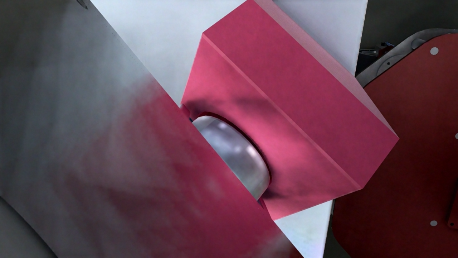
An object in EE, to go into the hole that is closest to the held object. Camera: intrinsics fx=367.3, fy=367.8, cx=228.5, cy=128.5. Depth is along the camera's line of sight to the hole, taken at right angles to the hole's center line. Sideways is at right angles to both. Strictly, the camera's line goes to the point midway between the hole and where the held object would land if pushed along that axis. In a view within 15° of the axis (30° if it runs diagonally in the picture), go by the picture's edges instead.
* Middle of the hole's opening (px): [231, 152]
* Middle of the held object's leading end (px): [232, 152]
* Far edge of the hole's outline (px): [218, 164]
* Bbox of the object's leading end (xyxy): [196, 114, 271, 187]
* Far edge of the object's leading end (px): [220, 164]
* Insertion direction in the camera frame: [0.66, -0.62, 0.43]
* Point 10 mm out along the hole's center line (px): [217, 166]
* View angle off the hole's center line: 66.8°
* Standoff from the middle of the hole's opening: 0.0011 m
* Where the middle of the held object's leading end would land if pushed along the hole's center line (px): [233, 150]
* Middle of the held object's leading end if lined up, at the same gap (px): [229, 153]
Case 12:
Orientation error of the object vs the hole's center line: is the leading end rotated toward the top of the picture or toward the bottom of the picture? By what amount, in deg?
1.0° up
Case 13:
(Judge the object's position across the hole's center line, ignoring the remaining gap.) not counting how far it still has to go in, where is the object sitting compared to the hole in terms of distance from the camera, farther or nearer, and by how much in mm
nearer, 3.0 mm
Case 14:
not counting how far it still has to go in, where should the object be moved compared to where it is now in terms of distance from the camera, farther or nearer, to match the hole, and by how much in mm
farther, 3.0 mm
